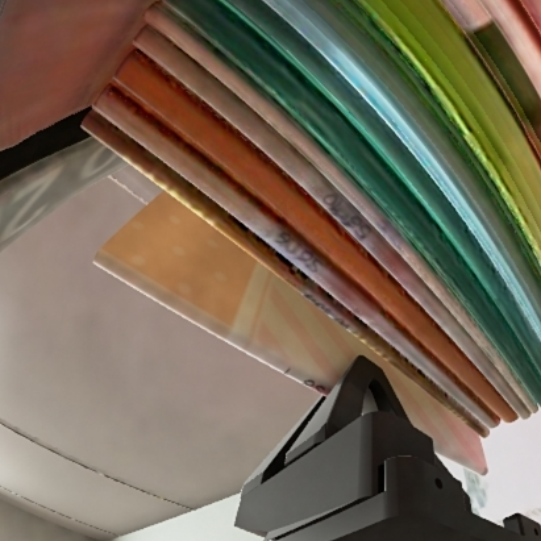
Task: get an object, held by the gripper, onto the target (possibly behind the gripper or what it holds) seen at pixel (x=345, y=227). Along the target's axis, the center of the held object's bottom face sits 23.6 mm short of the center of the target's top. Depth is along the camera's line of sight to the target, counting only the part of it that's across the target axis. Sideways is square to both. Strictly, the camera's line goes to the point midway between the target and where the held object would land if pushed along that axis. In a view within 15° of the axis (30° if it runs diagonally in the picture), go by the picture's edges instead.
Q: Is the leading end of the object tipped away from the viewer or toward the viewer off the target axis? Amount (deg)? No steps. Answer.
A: 1 deg toward
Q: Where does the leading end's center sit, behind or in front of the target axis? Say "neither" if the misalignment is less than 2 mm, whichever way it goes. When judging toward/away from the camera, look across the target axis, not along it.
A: Behind
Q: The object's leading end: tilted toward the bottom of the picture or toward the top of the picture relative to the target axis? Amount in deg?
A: 9 deg up
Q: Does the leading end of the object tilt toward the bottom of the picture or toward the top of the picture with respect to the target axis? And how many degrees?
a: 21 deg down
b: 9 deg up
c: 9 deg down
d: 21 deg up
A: b
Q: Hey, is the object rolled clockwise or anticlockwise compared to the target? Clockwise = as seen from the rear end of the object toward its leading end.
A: Anticlockwise
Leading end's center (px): [345, 287]
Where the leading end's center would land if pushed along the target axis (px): [379, 264]
